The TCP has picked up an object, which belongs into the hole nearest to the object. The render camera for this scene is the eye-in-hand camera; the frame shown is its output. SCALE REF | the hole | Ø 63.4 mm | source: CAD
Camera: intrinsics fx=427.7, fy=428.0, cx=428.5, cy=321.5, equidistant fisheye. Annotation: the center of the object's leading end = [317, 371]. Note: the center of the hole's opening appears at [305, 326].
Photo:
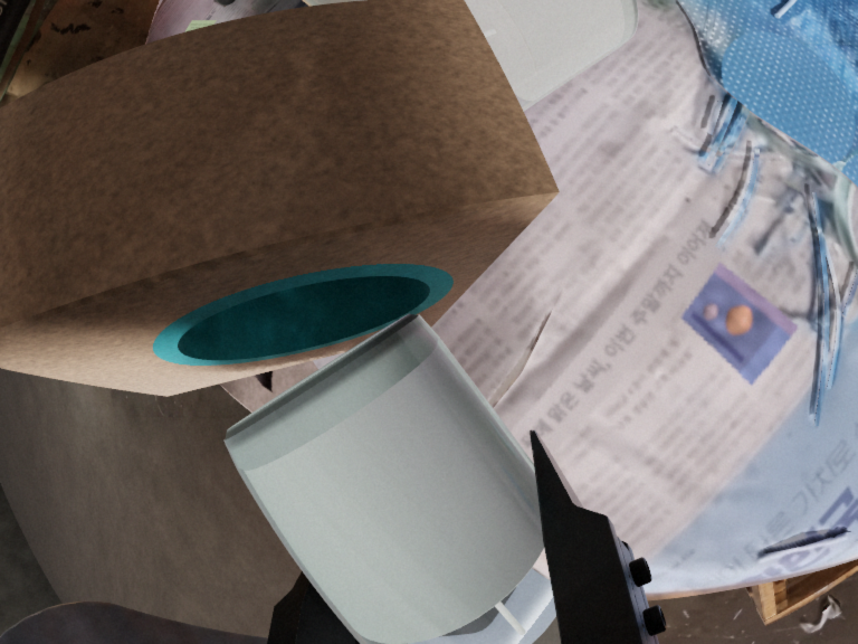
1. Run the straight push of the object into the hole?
No. Swing the object's back end 19° left and 7° toward the camera, pivoting on its leading end. Move the object 6.2 mm away from the camera. Then slide it straight in.
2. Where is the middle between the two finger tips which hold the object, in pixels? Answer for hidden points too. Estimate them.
[429, 475]
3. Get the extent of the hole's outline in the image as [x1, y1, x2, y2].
[178, 276, 430, 360]
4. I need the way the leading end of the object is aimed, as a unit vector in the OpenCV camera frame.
[-0.53, -0.85, -0.05]
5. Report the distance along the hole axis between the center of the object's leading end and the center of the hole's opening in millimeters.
12.2 mm
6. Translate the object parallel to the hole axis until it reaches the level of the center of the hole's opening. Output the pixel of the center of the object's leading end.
[305, 320]
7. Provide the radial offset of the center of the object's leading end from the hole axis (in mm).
6.2 mm
